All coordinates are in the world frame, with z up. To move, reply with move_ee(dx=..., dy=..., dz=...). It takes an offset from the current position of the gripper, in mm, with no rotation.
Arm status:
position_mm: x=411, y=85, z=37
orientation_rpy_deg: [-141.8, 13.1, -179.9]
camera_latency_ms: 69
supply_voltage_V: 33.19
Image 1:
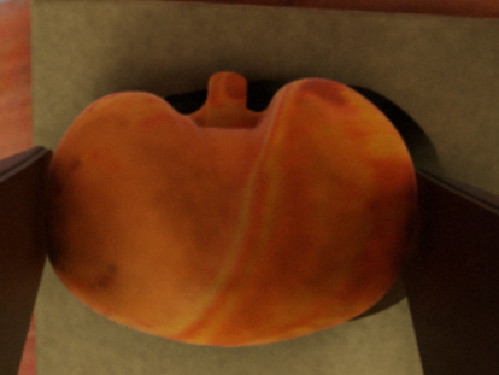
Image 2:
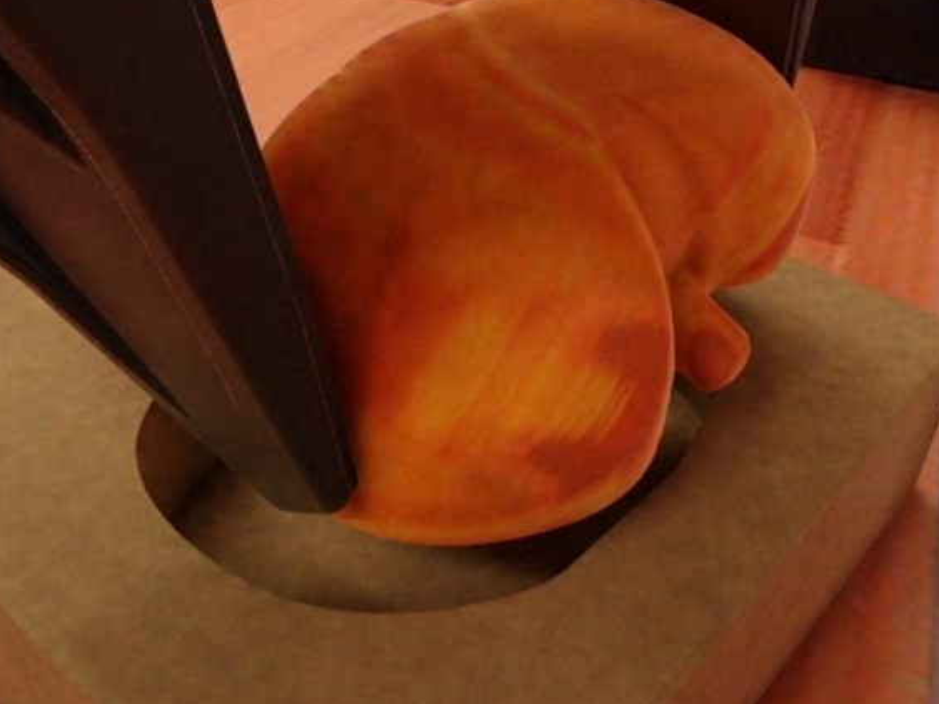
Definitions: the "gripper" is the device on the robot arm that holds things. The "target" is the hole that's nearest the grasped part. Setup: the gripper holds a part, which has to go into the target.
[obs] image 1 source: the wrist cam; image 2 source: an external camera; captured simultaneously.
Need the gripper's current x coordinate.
411 mm
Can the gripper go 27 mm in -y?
move_ee(dx=0, dy=-27, dz=0)
